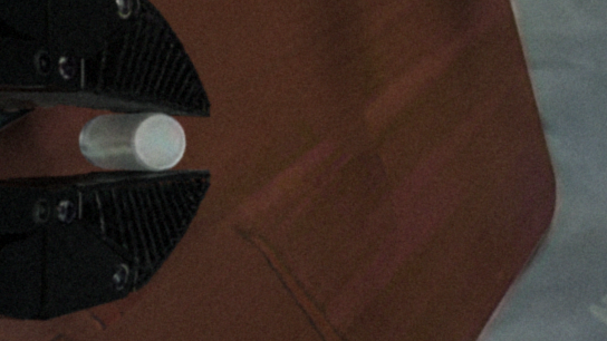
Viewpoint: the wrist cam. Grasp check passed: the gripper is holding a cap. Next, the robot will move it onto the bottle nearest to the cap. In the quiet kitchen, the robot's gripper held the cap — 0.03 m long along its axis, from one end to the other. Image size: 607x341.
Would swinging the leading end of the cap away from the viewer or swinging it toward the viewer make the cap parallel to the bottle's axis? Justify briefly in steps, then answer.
Leading end at (107, 141)
30 mm back along its center line: (160, 141)
If it were straight, that would be at (165, 141)
The difference has a component of 4.9 px toward the viewer
At about 3.38 px/mm, that's 4.9 / 3.38 = 1.4 mm
Its back end leans asin(1.4 / 30) = 3° that way, so its leading end points away from the viewer
Answer: Toward
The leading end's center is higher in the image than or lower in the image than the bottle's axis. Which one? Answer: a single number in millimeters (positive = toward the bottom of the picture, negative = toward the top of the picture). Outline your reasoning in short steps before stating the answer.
Leading end at (107, 141), bottle at (46, 88)
Gap along the axis ≈ 23.9 mm
Pushed straight on, it lands at (68, 141)
Its miss has a component of 54.5 px toward the bottom of the picture
Scale that way ≈ 3.2 px/mm
Offset = 54.5 / 3.2 = 17.0 mm
Answer: 17.0
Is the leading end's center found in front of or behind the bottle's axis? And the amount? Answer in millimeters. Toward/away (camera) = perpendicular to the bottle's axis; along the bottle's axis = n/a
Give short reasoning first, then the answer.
Leading end at (107, 141), bottle at (46, 88)
Gap along the axis ≈ 23.9 mm
Pushed straight on, it lands at (68, 141)
Its miss has a component of 16.0 px away from the viewer
Scale that way ≈ 3.29 px/mm
Offset = 16.0 / 3.29 = 4.9 mm
Answer: Behind, 4.9 mm
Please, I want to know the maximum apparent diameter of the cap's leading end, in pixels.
55 px
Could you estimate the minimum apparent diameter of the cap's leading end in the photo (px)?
54 px
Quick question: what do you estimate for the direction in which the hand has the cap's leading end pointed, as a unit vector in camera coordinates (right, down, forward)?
[-0.78, -0.03, 0.63]
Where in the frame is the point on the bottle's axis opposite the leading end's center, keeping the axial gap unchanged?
(84, 84)
